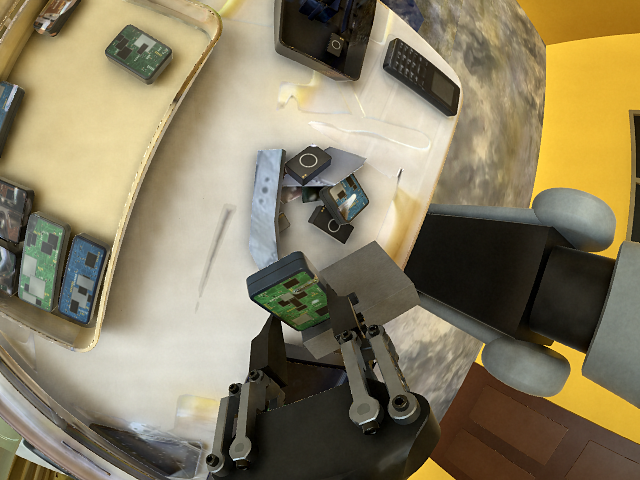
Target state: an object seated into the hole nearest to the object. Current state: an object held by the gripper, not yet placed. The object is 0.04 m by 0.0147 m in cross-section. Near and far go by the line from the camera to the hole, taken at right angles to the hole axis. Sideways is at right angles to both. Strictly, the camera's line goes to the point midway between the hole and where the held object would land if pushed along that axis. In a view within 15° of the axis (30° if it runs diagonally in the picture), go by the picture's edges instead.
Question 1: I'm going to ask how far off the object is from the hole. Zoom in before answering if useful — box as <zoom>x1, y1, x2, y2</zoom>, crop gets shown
<zoom>260, 190, 440, 370</zoom>
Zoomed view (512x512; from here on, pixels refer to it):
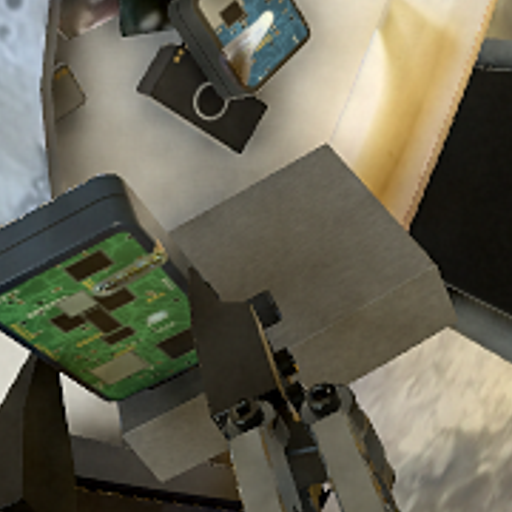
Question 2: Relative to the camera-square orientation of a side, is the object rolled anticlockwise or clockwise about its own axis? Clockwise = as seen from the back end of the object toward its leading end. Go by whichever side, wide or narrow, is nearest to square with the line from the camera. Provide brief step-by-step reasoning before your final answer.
Across its leading end, its midline runs from (109, 383) to (227, 324)
Square to the camera, that would run from (122, 404) to (212, 304)
So it's rolled about 25° clockwise
Answer: Clockwise
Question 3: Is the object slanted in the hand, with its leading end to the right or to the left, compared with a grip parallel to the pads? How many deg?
0 deg
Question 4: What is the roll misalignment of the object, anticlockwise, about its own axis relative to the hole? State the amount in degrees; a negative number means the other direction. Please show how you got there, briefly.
Across its leading end, its midline runs from (109, 383) to (227, 324)
Matched to the hole, that would run from (110, 385) to (226, 321)
So it's rolled about 3° clockwise
Answer: -3
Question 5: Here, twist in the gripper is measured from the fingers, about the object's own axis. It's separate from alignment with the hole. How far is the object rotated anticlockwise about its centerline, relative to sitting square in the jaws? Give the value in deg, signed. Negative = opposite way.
1
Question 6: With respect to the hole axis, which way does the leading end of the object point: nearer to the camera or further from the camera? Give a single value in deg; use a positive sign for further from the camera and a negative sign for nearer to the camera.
26
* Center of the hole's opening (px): (209, 339)
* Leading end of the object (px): (167, 354)
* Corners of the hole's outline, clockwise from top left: (140, 357), (268, 288), (284, 319), (148, 391)
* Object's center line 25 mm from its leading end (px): (130, 321)
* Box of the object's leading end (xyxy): [102, 302, 237, 405]
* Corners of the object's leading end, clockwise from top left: (102, 360), (218, 302), (237, 346), (116, 405)
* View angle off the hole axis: 54 deg
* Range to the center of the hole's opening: 22.8 cm
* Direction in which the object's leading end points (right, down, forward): [0.37, 0.54, 0.76]
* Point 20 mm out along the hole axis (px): (175, 288)
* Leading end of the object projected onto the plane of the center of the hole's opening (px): (174, 364)
